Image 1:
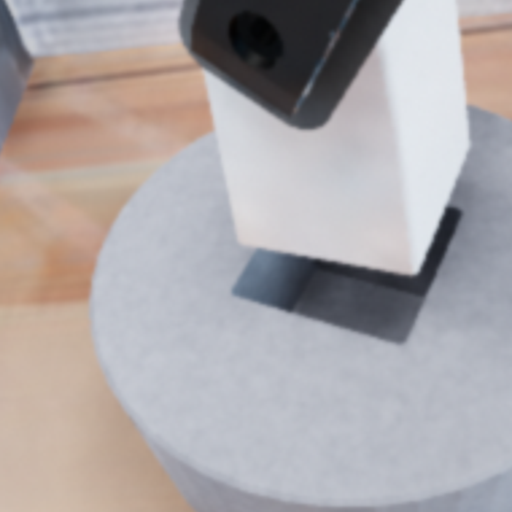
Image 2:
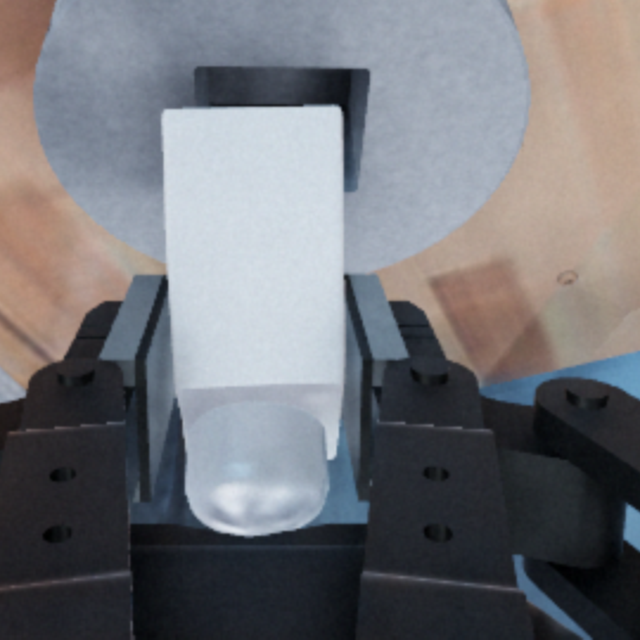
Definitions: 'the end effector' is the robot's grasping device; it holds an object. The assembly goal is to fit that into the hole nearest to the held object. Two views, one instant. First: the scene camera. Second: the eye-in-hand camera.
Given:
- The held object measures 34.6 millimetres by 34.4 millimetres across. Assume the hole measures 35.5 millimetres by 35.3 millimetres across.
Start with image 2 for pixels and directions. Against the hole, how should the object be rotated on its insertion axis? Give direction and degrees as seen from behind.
Clockwise 2°
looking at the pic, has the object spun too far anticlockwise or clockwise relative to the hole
anticlockwise
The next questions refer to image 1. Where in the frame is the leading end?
[355, 195]
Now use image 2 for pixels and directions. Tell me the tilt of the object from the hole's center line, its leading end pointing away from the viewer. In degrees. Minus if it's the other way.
-4
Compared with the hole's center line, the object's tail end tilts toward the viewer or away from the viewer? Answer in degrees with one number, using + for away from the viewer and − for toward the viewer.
4
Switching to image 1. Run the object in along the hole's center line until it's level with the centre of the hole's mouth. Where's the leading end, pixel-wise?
[357, 231]
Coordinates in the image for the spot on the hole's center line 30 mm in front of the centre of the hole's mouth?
[339, 121]
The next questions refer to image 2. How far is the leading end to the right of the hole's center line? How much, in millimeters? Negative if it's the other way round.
-5
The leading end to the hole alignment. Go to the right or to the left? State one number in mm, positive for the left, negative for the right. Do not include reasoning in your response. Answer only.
-5
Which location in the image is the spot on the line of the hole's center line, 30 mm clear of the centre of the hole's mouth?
[282, 239]
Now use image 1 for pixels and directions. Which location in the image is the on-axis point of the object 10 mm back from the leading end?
[349, 152]
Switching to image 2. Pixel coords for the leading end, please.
[254, 165]
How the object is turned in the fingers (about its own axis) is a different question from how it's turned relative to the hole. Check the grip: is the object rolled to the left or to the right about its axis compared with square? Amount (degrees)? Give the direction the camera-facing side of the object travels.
1 degree left
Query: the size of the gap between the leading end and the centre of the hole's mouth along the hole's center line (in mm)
10
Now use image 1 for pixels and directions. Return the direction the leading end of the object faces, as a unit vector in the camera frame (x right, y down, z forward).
[0.18, 0.57, 0.80]
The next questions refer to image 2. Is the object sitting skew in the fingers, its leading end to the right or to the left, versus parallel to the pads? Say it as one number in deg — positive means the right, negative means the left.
0
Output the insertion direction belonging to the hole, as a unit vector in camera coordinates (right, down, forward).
[0.01, -0.69, 0.72]
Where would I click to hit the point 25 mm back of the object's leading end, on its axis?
[254, 265]
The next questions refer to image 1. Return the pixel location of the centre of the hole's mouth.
[348, 251]
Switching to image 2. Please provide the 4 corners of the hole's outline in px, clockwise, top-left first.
[193, 66], [371, 67], [357, 192], [201, 191]
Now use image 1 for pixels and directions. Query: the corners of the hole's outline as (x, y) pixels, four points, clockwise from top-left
[303, 174], [464, 209], [405, 346], [228, 294]
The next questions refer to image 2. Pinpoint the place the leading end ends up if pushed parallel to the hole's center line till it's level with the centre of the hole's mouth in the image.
[255, 134]
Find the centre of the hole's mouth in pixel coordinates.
[280, 133]
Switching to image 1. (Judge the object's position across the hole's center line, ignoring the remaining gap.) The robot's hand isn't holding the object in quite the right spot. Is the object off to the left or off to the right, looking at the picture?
It's off to the right.
